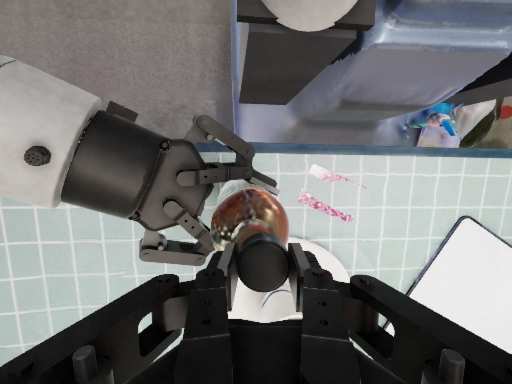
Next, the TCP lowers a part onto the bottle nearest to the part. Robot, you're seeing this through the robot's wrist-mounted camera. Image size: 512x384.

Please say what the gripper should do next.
Swing the part's back end 5° right and 4° farther from the camera, pivoting on its leading end. Move the part 3.2 mm left and 4.5 mm closer to the camera. Then slide it straight on.
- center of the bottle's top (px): (255, 249)
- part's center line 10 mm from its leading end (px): (263, 263)
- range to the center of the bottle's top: 16.3 cm
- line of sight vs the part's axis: 20°
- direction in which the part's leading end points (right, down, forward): [0.01, -0.10, 1.00]
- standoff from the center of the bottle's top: 4.4 mm
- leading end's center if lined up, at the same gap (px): (256, 251)
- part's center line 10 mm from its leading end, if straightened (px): (265, 263)
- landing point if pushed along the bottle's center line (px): (262, 254)
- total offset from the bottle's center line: 5.5 mm
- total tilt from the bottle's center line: 7°
